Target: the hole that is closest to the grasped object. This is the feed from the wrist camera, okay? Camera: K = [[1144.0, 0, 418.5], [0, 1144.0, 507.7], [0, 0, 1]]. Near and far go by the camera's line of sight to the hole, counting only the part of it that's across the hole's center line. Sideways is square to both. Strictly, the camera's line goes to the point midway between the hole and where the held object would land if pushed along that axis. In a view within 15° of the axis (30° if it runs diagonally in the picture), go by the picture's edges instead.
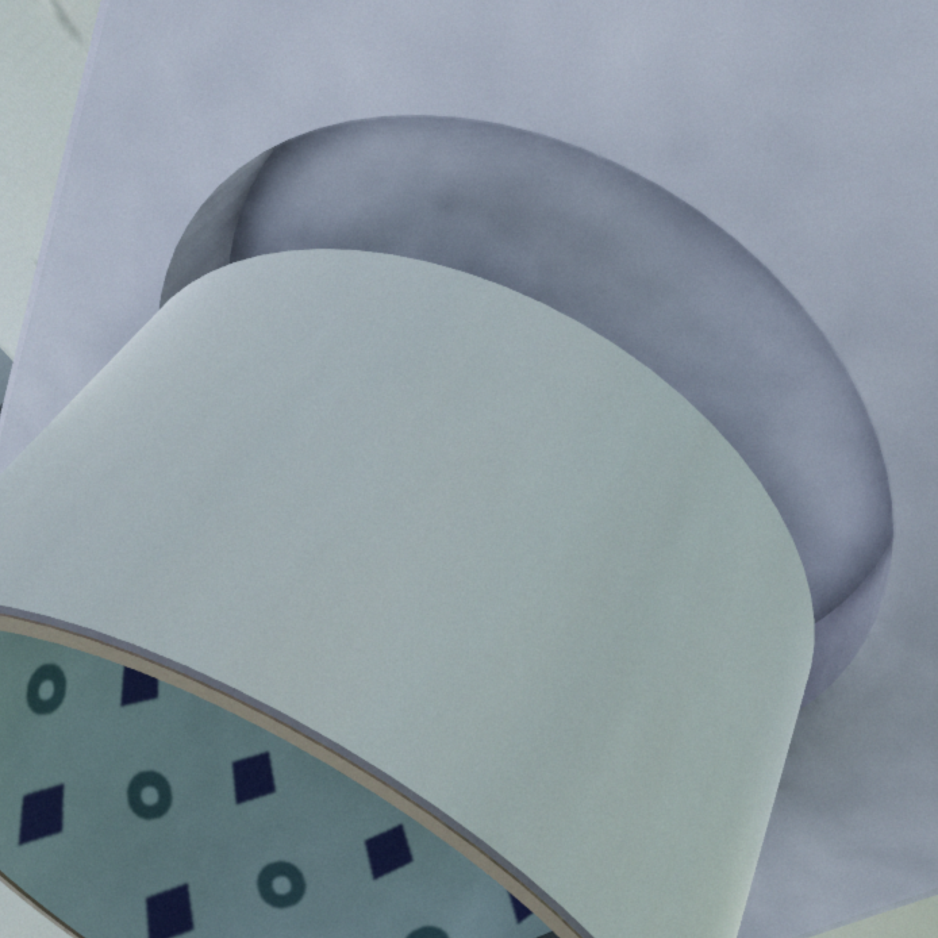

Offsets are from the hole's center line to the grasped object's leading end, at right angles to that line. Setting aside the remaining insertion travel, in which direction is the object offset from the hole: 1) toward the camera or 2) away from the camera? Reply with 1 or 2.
2
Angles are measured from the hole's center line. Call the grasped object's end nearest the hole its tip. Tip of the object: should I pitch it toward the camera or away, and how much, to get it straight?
Away, 4°
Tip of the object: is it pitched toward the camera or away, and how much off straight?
Toward, 4°
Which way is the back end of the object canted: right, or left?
It's canted right.
